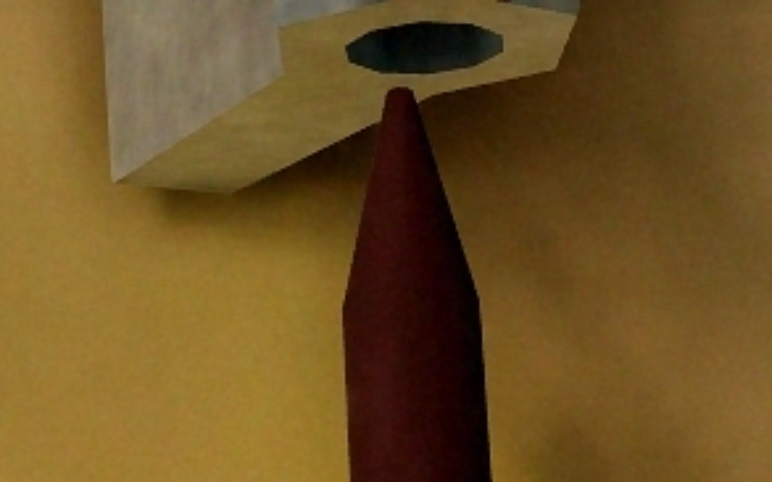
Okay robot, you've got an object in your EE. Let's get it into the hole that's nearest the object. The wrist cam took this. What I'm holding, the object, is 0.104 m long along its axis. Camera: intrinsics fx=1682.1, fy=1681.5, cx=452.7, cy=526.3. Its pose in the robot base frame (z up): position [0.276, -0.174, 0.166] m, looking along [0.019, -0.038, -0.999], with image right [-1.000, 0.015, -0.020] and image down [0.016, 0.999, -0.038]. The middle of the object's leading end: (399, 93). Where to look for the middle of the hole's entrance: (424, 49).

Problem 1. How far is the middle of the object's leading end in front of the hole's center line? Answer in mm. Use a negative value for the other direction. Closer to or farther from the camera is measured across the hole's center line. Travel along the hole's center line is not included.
4.6
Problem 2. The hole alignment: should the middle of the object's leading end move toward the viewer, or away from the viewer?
Away
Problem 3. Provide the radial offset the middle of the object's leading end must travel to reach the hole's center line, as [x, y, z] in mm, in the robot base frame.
[-1.9, -0.1, -4.6]
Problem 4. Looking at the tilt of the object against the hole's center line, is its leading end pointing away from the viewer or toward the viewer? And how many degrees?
12° away
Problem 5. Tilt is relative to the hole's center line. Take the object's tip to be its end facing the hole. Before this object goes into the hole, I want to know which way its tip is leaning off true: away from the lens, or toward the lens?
Away from the lens
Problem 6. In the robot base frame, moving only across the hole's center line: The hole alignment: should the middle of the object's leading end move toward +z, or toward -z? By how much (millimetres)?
4.6 mm -z
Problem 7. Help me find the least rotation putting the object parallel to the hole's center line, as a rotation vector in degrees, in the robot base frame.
[-12, -1, 0]
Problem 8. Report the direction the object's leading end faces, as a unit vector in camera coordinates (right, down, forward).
[-0.06, -0.97, 0.25]
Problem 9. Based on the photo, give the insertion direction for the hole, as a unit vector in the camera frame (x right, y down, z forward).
[-0.06, -1.00, 0.04]
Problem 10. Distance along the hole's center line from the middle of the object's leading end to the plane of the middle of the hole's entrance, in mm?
4.7 mm
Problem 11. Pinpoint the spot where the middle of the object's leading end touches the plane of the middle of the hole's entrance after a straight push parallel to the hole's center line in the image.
(395, 30)
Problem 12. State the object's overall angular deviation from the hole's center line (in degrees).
12
